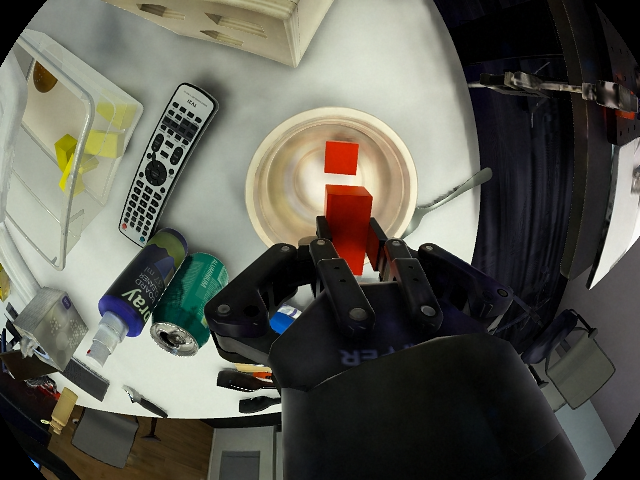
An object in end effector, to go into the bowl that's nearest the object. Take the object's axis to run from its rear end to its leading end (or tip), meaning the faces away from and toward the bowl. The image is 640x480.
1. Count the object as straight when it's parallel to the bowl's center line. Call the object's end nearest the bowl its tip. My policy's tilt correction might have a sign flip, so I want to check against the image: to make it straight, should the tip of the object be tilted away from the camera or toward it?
The tip should be tilted toward the camera.
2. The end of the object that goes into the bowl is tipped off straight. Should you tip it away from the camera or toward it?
toward
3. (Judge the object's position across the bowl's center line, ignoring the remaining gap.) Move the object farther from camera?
No
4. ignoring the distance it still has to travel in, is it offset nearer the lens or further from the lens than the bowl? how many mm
further from the lens, 10 mm
